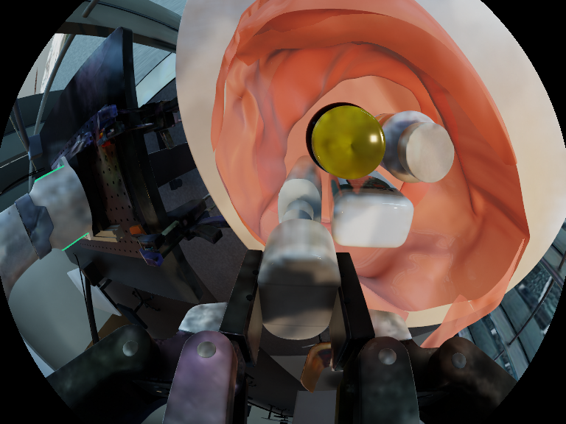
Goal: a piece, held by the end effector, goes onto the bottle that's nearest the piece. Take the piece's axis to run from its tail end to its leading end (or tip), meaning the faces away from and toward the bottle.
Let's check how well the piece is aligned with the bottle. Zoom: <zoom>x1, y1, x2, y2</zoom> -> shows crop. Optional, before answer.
<zoom>200, 170, 360, 330</zoom>
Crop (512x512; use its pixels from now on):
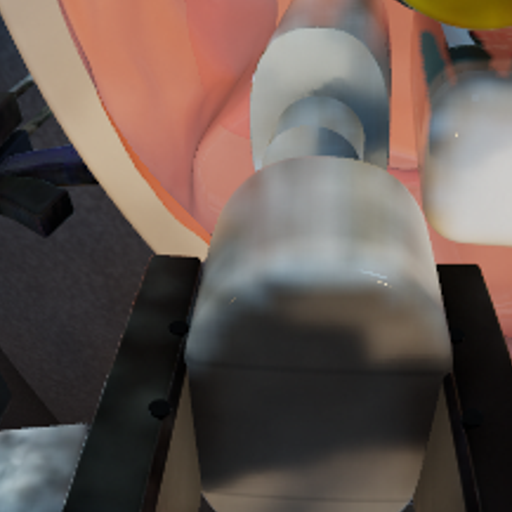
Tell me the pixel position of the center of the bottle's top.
[311, 171]
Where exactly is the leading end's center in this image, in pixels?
[315, 316]
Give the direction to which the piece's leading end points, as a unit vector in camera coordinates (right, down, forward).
[0.07, -0.40, 0.91]
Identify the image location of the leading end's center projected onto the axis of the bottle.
[279, 313]
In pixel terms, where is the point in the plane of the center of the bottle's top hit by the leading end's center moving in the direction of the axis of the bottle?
[337, 172]
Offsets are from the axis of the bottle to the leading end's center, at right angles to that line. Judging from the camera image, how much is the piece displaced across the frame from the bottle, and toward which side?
5 mm toward the right
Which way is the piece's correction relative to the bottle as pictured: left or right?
Left
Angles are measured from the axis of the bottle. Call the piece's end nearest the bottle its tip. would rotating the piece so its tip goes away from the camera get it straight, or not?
no
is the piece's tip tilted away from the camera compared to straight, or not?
yes
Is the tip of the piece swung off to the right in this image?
No.
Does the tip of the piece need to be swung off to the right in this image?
Yes.
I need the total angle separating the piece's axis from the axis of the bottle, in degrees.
5.4°
